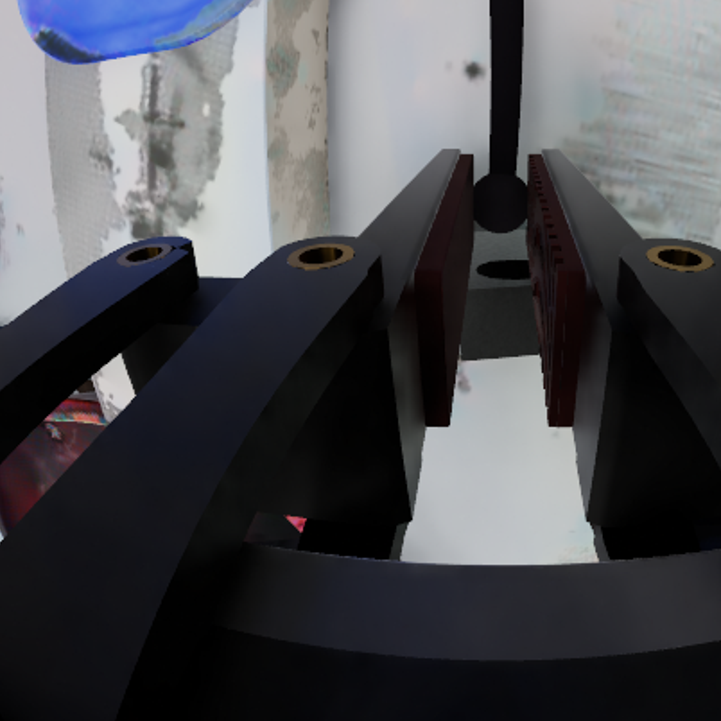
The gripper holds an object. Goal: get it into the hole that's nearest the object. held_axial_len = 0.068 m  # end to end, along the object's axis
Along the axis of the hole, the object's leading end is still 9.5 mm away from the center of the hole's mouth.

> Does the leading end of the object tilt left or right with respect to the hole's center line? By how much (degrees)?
left, 1 degree
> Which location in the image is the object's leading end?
(500, 233)
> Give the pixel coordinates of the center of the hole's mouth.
(515, 269)
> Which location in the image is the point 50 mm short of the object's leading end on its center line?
(501, 14)
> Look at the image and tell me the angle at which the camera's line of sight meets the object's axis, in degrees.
75 degrees
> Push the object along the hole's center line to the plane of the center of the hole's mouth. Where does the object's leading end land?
(501, 271)
